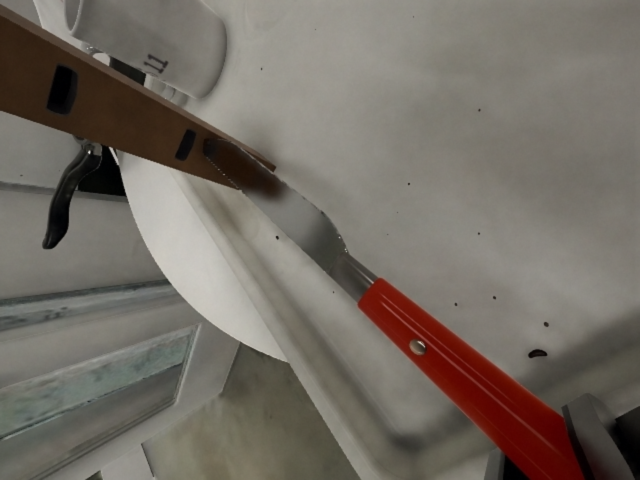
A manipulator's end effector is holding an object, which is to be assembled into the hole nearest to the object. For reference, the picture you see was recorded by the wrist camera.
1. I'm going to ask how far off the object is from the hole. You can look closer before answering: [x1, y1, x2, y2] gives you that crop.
[150, 110, 250, 210]
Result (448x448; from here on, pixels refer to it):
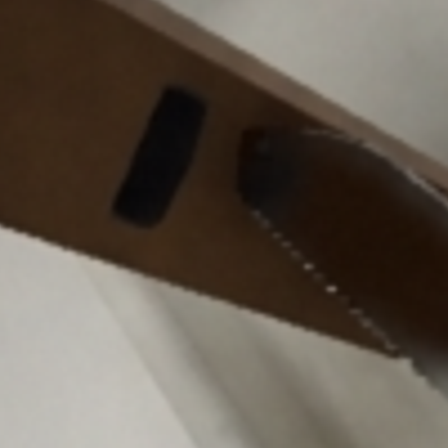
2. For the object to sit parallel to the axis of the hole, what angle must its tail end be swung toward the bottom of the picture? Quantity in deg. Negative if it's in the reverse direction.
0
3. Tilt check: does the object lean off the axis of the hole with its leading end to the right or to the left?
Left
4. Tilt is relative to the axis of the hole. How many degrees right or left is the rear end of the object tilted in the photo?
2° right.
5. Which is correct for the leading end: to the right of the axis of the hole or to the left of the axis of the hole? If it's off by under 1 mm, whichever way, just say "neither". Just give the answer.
Right
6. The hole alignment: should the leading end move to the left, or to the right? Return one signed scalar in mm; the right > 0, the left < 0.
-10.0
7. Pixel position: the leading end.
(244,139)
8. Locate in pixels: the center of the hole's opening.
(163,160)
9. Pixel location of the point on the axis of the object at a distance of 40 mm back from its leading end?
(407,281)
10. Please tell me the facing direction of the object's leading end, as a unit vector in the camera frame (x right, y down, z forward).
[-0.69, -0.59, 0.42]
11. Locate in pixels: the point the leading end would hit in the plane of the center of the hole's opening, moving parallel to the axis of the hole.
(240,136)
